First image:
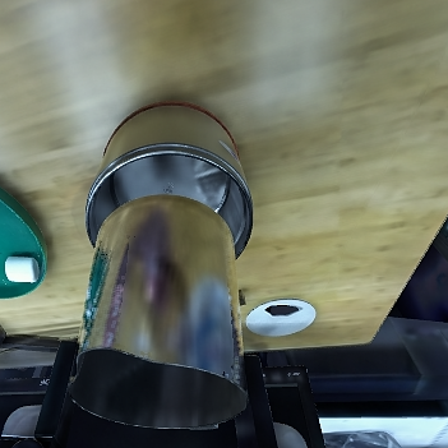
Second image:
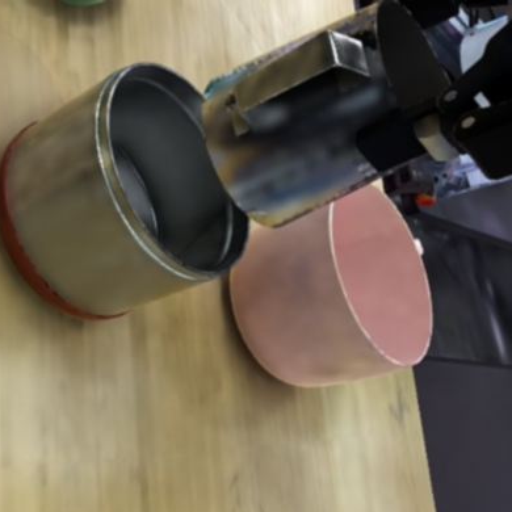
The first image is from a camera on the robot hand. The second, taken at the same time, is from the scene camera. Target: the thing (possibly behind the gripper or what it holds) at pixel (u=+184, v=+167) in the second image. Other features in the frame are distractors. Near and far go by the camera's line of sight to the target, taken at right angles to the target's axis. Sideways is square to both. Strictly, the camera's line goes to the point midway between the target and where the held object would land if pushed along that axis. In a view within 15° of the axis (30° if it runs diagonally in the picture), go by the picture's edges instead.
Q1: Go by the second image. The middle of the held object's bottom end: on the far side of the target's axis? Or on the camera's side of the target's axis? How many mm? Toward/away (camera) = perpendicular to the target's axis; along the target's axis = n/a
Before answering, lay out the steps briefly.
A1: The second image: leading end at (250, 151), target at (184, 167)
The first image: leading end at (164, 255), target at (167, 234)
Let g be the gap along the axis, d the offset away from the second image's camera, and s the offset downward in the second image
s ≈ 7.2 mm
In the second image it looks 32.4 mm out along the axis: 0.85 g + 0.52 d = 32.4
In the first image it looks 12.1 mm out along the axis: 0.63 g - 0.52 d - 0.58 s = 12.1
Solving: g = 32.9 mm, d = 8.5 mm
Answer: 8.5 mm to the far side

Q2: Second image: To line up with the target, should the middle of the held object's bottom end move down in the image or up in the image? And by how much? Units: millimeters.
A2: 7.2 mm up

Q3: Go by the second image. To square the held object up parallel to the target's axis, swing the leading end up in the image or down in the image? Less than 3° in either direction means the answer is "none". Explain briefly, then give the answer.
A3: Leading end at (250, 151)
50 mm back along its center line: (342, 108)
If it were straight, that would be at (341, 107)
The difference has a component of 0.9 px down in the image
At about 2.22 px/mm, that's 0.9 / 2.22 = 0.4 mm
Its back end leans asin(0.4 / 50) = 0° that way
Answer: none

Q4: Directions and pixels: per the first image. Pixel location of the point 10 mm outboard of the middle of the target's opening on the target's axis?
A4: (166, 243)

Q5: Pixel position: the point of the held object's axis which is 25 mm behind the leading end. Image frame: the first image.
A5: (162, 286)

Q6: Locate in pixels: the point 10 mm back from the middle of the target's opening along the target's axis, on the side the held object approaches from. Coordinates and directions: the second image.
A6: (199, 159)

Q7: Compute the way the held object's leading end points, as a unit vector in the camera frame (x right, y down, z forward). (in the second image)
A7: [-0.71, 0.24, 0.66]

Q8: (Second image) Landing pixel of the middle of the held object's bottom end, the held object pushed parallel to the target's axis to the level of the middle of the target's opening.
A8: (197, 176)

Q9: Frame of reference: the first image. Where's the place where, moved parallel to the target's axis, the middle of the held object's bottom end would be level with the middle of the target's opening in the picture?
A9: (165, 220)
